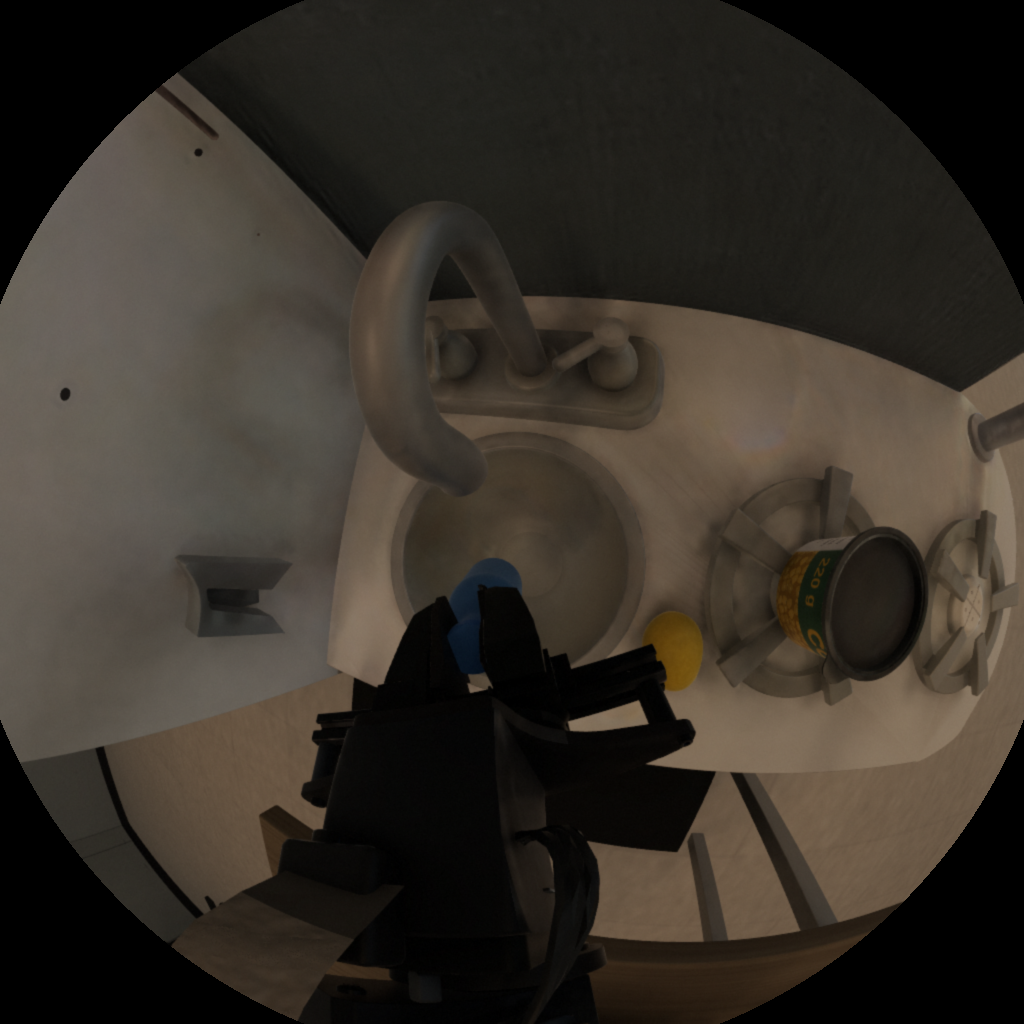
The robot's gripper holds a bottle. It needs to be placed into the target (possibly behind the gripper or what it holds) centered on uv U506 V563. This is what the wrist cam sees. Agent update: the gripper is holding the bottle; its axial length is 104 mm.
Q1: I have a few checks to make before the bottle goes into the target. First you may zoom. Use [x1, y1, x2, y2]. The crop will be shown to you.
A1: [250, 300, 780, 830]
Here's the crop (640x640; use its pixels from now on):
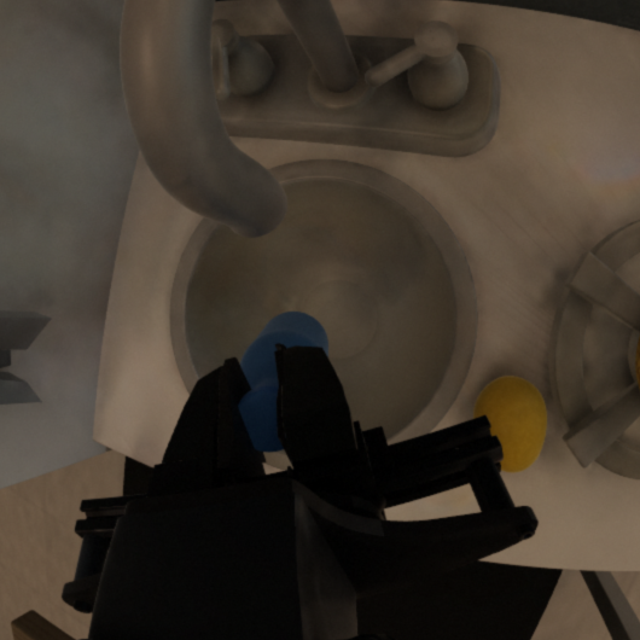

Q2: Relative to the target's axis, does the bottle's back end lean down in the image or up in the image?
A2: down

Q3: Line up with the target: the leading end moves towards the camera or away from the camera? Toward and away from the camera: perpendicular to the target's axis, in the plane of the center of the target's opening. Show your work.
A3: Leading end at [294, 344], target at [309, 318]
Gap along the axis ≈ 7.1 mm
Pushed straight in, it lands at [298, 343]
Its miss has a component of 14.6 px away from the camera
Scale that way ≈ 1.97 px/mm
Offset = 14.6 / 1.97 = 7.4 mm
Answer: towards

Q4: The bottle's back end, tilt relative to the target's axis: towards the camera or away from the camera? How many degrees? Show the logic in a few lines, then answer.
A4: Leading end at [294, 344]
50 mm back along its center line: [285, 370]
If it were straight, that would be at [253, 354]
The difference has a component of 26.7 px towards the camera
At about 2.52 px/mm, that's 26.7 / 2.52 = 10.6 mm
Its back end leans asin(10.6 / 50) = 12° that way, so its leading end points away from the camera
Answer: 12° towards

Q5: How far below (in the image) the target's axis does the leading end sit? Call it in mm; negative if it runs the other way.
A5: 11.2
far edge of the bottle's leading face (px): [261, 351]
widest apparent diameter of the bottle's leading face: 68 px
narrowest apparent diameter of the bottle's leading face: 66 px
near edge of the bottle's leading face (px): [327, 337]
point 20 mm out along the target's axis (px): [296, 319]
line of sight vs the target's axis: 16°
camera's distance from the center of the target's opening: 22.4 cm
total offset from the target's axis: 13.4 mm
